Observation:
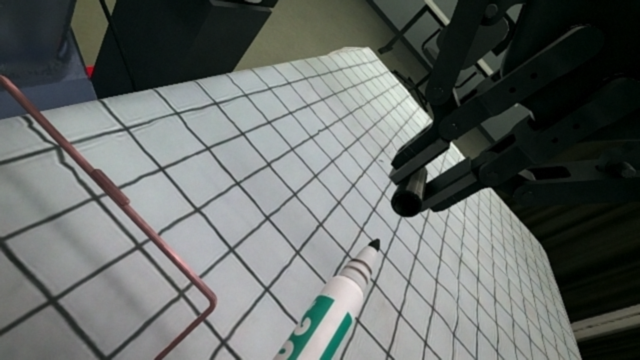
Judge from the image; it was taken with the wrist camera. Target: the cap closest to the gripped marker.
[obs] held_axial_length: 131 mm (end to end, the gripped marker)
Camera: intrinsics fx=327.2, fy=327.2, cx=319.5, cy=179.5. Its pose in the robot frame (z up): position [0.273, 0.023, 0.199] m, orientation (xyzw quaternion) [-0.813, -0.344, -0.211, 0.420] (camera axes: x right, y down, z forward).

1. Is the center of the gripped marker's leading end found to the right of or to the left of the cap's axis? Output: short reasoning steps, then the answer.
Leading end at (378,239), cap at (405,204)
Gap along the axis ≈ 30.3 mm
Pushed straight in, it lands at (391,208)
Its miss has a component of 12.6 px to the left
Scale that way ≈ 1.94 px/mm
Offset = 12.6 / 1.94 = 6.5 mm
Final answer: left
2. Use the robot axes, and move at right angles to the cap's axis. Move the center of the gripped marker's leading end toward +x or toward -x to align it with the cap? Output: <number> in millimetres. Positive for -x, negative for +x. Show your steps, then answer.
Move to the right ≈ 6.5 mm, along [0.85, 0.01, 0.53]
Move further from the camera ≈ -5.2 mm, along [0.53, -0.01, -0.85]
x: 6.5 × 0.85 + -5.2 × 0.53 = 2.8 mm
Final answer: -2.8
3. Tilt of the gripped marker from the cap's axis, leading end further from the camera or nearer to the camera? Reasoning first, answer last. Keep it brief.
Leading end at (378,239)
50 mm back along its center line: (320,331)
If it were straight, that would be at (344,323)
The difference has a component of 23.1 px further from the camera
At about 1.91 px/mm, that's 23.1 / 1.91 = 12.1 mm
Its tail end leans asin(12.1 / 50) = 14° that way, so its leading end points nearer to the camera
Final answer: nearer
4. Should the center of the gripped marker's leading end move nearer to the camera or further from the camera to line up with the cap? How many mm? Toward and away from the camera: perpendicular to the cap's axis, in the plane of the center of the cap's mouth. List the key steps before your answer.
Leading end at (378,239), cap at (405,204)
Gap along the axis ≈ 30.3 mm
Pushed straight in, it lands at (391,208)
Its miss has a component of 8.5 px further from the camera
Scale that way ≈ 1.63 px/mm
Offset = 8.5 / 1.63 = 5.2 mm
Final answer: 5.2 mm nearer
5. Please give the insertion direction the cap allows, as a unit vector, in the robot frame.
[0.00, 1.00, -0.01]
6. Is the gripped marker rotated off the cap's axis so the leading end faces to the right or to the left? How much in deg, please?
8° right
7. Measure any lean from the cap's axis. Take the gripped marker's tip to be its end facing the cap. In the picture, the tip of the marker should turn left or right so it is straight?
left
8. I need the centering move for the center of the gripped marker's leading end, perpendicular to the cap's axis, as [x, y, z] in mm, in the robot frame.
[2.7, 0.1, 7.8]
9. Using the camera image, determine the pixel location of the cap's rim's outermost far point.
(402,214)
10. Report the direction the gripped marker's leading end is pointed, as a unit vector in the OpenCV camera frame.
[0.54, -0.54, 0.65]
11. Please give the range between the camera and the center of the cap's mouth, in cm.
17.8 cm
